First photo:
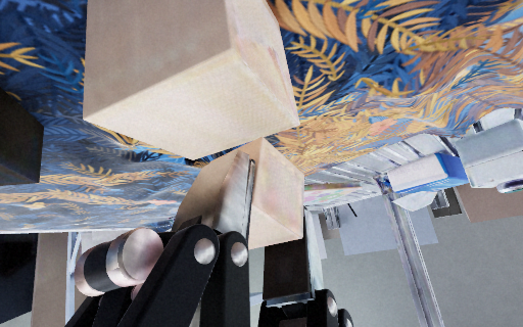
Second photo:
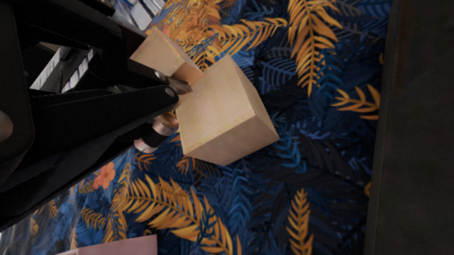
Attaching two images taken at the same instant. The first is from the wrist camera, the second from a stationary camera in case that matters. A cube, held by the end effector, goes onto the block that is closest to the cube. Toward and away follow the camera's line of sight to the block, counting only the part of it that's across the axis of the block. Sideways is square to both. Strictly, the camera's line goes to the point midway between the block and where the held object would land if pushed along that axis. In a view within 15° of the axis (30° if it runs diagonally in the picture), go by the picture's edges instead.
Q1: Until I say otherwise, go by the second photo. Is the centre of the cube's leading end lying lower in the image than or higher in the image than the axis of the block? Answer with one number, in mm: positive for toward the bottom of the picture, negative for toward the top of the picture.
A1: -3.9
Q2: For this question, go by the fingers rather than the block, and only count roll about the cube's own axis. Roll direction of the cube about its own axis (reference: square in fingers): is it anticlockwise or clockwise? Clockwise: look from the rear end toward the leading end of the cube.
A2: anticlockwise
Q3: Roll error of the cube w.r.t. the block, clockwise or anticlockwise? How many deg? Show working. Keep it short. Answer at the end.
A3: Across its leading end, its midline runs from (165, 88) to (192, 60)
Matched to the block, that would run from (163, 84) to (195, 64)
So it's rolled about 14° anticlockwise
=> 14° anticlockwise
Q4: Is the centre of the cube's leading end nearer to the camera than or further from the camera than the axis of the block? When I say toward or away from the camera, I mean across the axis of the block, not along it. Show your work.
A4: The second photo: leading end at (178, 74), block at (206, 102)
The first photo: leading end at (257, 167), block at (206, 123)
Let g be the gap along the axis, d the offset away from the second photo's camera, and s the offset downward in the second photo
s ≈ -3.9 mm
In the second photo it looks 28.6 mm out along the axis: 0.71 g + 0.71 d + 0.01 s = 28.6
In the first photo it looks 19.9 mm across the axis (right is positive): 0.87 d + 0.49 s = 19.9
Solving: g = 15.3 mm, d = 25.1 mm
=> further
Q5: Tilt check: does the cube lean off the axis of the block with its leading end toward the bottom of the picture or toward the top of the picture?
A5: up
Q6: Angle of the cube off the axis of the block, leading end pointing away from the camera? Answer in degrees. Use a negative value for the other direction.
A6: +24
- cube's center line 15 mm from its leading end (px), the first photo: (253, 197)
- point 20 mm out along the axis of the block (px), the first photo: (211, 171)
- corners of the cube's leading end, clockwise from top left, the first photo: (209, 161), (262, 135), (305, 174), (253, 192)
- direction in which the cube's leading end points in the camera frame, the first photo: [0.11, -0.79, 0.61]
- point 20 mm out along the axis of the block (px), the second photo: (188, 89)
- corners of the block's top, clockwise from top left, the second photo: (171, 93), (228, 52), (255, 115), (183, 155)
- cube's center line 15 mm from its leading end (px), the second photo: (167, 69)
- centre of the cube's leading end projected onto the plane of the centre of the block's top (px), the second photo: (191, 84)
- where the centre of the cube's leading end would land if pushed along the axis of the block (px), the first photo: (252, 135)
